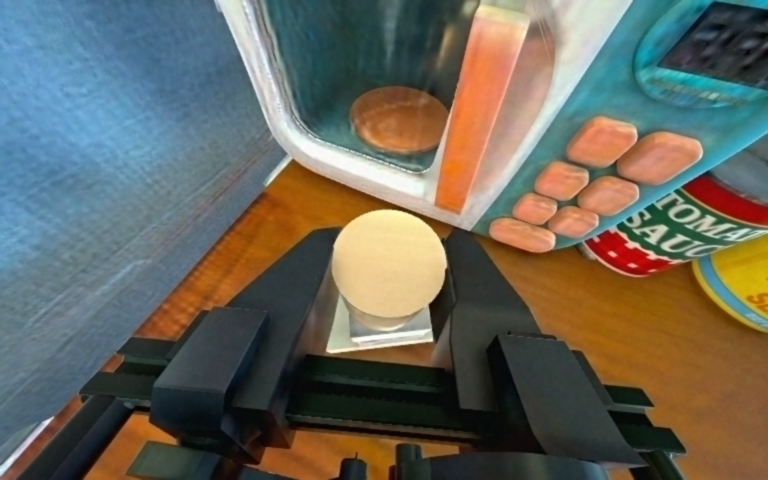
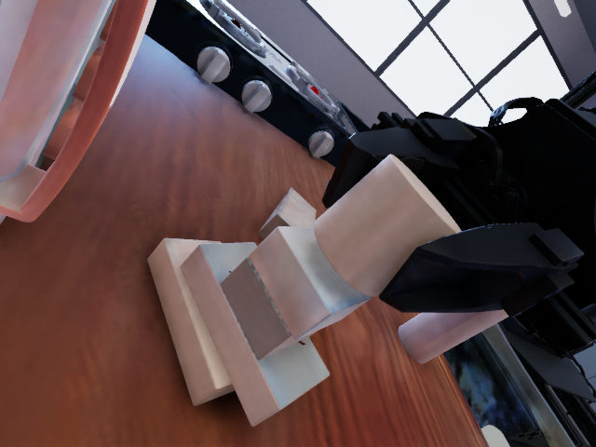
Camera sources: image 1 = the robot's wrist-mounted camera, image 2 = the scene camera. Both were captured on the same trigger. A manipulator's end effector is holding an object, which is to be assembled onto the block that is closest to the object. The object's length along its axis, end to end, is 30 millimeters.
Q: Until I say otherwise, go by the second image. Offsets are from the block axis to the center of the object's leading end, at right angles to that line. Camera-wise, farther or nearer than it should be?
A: Nearer
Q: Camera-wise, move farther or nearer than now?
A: Farther
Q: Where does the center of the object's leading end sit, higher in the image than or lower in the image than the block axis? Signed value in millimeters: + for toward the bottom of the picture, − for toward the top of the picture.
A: 2
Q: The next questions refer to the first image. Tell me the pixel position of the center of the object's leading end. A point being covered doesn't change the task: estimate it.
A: (383, 288)
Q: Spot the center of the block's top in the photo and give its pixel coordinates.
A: (387, 293)
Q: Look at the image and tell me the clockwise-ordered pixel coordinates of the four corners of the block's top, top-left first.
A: (346, 262), (419, 256), (433, 329), (349, 338)
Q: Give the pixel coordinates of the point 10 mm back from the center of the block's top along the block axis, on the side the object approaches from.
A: (389, 286)
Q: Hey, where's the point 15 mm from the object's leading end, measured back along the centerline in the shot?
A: (385, 275)
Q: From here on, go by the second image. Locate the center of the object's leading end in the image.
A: (347, 255)
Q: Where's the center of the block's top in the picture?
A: (328, 263)
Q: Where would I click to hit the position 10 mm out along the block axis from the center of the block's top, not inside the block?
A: (350, 245)
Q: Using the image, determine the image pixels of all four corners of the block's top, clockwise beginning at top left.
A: (276, 225), (325, 227), (373, 297), (331, 314)
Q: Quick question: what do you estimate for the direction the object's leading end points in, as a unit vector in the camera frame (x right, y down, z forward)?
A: [-0.68, 0.62, 0.39]
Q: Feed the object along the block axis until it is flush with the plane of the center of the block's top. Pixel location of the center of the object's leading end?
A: (331, 269)
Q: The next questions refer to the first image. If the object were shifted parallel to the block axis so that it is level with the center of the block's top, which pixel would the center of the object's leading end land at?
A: (382, 293)
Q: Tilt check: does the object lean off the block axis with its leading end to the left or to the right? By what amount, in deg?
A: 1 degree left
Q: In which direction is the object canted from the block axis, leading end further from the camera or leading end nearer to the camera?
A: Further
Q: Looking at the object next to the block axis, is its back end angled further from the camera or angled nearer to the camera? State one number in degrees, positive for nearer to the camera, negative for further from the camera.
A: 2
